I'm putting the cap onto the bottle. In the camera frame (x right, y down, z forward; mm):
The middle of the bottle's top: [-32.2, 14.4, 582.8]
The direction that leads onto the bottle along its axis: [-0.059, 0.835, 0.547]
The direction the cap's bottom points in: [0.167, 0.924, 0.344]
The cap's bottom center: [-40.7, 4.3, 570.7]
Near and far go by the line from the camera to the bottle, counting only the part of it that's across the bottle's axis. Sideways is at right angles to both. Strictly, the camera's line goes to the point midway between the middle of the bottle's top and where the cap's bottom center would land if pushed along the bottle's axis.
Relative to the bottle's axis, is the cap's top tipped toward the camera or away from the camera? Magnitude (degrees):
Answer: Away, 13 degrees

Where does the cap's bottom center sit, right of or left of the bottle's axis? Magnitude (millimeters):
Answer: Left, 9.5 mm

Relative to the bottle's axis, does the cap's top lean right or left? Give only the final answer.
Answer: Left

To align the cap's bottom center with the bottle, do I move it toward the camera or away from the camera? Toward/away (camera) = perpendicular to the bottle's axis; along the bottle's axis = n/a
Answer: Away
